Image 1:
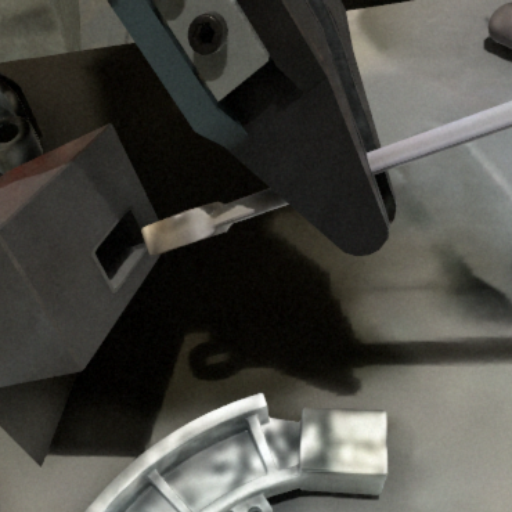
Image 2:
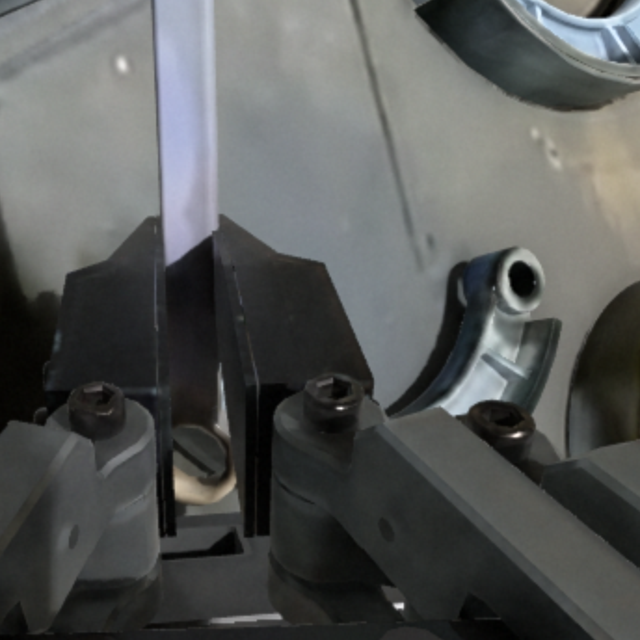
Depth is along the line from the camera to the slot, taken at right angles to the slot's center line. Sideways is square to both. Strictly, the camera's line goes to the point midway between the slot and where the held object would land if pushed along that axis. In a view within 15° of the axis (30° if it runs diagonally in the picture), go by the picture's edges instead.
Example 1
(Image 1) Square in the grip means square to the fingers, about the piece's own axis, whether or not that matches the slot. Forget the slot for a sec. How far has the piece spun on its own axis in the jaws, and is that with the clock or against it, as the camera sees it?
16 degrees with the clock
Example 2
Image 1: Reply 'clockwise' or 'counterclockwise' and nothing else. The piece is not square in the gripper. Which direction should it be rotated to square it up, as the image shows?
counterclockwise
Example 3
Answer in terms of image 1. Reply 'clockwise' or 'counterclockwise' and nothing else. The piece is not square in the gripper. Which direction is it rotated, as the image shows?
clockwise
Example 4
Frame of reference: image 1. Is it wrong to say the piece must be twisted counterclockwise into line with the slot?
No
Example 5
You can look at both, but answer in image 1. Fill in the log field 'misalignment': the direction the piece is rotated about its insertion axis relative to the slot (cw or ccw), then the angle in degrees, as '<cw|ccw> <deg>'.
cw 21
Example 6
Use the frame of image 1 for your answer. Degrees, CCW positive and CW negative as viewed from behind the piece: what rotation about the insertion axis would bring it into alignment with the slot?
21°
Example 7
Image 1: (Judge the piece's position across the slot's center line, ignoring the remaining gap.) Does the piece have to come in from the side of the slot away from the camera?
No
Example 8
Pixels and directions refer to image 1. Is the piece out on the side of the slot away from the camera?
No
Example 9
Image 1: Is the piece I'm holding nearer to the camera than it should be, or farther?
It's nearer than it should be.
